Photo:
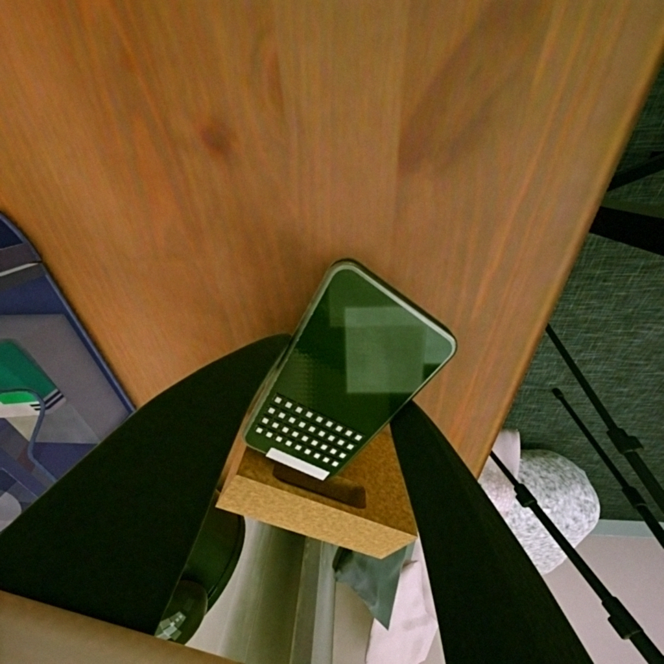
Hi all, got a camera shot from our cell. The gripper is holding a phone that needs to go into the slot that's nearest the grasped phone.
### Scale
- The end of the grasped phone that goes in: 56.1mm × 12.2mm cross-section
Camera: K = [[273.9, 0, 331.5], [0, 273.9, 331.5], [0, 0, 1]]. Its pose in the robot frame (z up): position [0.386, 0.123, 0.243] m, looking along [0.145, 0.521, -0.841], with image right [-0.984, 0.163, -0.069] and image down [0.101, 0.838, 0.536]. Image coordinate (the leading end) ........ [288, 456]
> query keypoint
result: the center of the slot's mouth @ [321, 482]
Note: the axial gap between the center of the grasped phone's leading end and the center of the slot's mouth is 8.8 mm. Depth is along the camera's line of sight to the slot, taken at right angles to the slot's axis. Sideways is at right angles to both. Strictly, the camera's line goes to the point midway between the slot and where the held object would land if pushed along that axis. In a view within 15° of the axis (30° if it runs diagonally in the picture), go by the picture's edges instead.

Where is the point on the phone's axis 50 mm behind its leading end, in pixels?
[332, 391]

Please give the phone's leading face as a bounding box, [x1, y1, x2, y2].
[245, 434, 327, 480]

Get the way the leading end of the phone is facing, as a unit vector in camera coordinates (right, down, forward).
[-0.47, 0.78, 0.41]

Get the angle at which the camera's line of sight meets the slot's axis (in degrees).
36.7°

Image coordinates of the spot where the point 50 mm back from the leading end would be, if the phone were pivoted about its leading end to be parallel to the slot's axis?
[332, 400]

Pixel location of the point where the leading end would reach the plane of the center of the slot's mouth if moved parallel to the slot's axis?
[281, 464]

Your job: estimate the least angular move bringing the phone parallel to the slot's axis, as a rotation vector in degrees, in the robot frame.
[-5, 4, 0]

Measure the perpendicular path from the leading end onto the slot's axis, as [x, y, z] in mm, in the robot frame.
[-19.9, 15.4, 1.8]

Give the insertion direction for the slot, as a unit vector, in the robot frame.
[0.61, 0.79, 0.00]

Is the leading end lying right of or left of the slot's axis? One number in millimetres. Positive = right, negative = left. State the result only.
-22.5

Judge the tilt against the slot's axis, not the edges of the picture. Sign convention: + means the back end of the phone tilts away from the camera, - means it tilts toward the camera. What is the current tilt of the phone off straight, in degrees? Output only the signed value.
+5.2

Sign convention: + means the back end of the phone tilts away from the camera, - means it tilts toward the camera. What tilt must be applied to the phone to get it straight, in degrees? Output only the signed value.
-5.2

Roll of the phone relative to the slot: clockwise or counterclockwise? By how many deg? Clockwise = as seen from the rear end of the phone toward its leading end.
Clockwise, 2.9°
